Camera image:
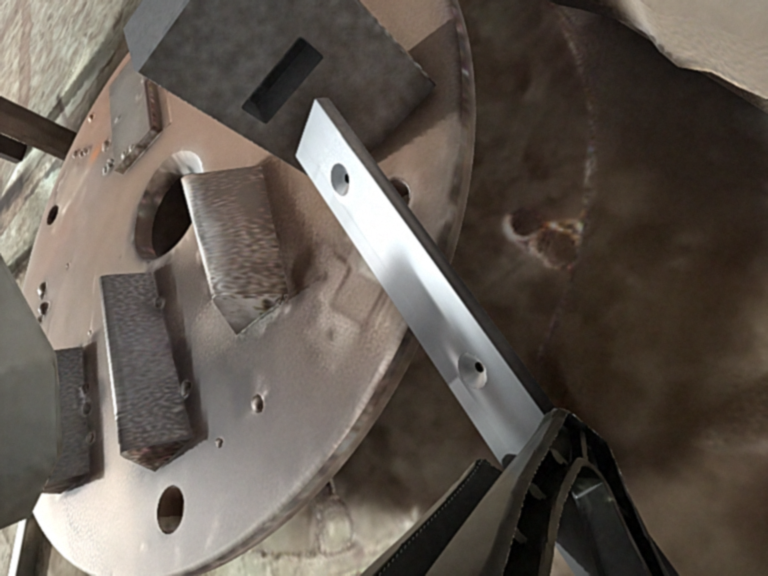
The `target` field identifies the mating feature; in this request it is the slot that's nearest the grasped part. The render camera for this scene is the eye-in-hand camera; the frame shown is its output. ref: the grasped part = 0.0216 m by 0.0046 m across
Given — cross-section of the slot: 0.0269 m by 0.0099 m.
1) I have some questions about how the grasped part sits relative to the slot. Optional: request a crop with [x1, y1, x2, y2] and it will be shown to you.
[60, 0, 470, 410]
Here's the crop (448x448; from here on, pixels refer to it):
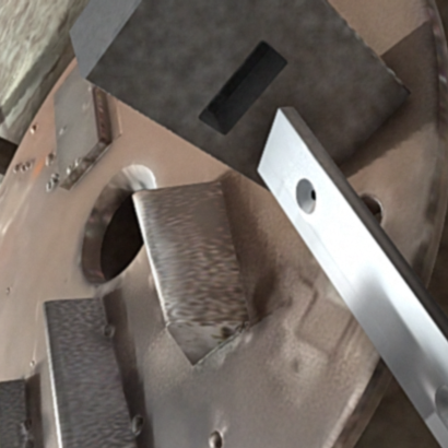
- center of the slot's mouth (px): (242, 90)
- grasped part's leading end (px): (274, 139)
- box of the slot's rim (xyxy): [196, 38, 288, 136]
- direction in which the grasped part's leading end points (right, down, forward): [-0.52, -0.78, 0.34]
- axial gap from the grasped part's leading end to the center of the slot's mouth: 12.4 mm
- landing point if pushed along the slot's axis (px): (259, 114)
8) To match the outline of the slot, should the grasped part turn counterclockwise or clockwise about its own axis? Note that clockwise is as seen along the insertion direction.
clockwise
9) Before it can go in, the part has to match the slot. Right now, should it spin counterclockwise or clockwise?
clockwise
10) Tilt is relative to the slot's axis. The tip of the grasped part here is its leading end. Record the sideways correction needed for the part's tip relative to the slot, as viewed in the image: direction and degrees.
Right, 4°
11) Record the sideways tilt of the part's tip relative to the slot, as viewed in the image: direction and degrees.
Left, 4°
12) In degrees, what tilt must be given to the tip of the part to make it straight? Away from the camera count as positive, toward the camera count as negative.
+14°
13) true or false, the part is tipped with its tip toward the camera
true
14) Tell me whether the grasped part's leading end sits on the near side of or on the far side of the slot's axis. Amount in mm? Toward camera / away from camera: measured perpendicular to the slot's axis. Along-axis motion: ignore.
9.1 mm to the far side
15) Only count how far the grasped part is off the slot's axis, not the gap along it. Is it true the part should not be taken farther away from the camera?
Yes
